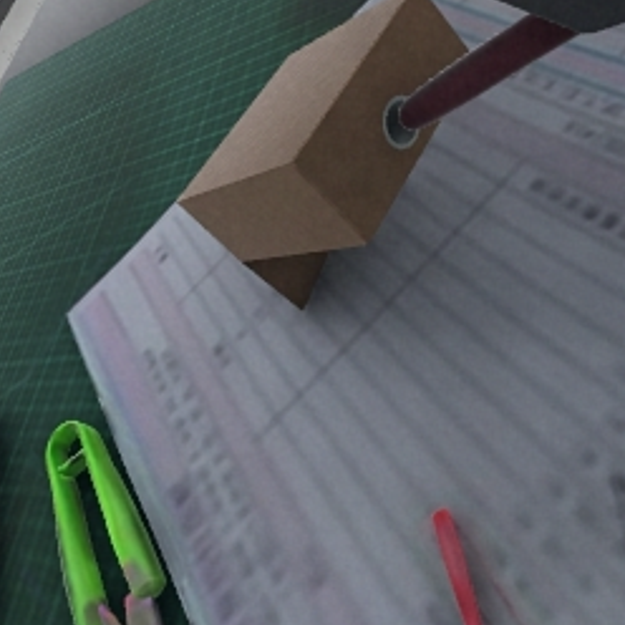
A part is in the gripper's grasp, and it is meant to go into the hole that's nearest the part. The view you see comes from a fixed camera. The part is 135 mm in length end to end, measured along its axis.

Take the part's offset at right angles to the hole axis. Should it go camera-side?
No.
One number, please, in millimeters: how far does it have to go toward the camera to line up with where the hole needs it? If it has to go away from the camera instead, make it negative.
-2.8 mm
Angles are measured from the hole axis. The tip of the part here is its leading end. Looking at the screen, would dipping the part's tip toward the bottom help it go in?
No
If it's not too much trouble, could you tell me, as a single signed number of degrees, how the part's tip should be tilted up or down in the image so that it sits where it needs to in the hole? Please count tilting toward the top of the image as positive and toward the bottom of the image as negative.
+9°
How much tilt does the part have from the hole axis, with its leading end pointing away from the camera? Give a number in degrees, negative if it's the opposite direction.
8
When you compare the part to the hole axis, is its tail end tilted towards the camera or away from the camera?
towards
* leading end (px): (406, 118)
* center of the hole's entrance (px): (401, 122)
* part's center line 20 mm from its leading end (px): (468, 77)
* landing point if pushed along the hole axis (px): (392, 123)
